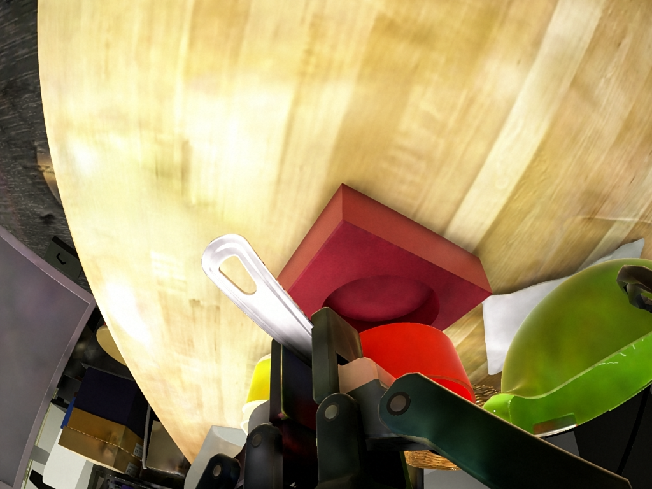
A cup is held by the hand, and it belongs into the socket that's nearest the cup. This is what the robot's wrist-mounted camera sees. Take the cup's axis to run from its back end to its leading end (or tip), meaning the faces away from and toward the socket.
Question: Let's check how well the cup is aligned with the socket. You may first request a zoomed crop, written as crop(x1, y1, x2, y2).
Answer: crop(310, 230, 520, 440)
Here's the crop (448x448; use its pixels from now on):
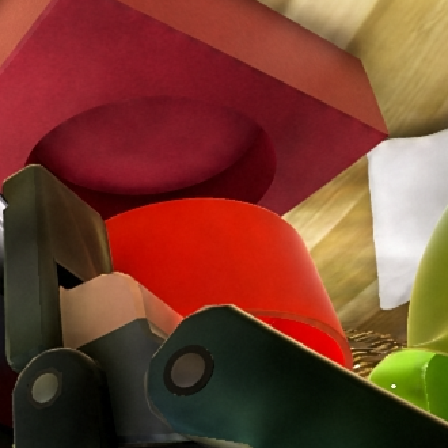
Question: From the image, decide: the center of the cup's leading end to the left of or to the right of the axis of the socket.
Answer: right
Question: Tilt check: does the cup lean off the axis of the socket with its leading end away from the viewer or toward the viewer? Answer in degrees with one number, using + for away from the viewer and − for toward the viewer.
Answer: 11
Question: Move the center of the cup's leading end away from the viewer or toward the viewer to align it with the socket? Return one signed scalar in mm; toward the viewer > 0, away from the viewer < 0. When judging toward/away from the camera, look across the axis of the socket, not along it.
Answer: -0.9
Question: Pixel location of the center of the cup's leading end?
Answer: [174, 292]
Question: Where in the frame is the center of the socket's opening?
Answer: [150, 181]
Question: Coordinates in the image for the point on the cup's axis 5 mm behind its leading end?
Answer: [177, 307]
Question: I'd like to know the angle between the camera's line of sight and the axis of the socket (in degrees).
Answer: 55
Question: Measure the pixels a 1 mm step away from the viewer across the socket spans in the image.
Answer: 2.0
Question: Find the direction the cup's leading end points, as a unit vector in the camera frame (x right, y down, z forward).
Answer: [0.00, -0.51, 0.86]
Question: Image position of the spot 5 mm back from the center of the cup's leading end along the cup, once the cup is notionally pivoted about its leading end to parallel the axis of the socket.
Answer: [175, 309]
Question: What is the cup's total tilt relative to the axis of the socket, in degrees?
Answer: 12
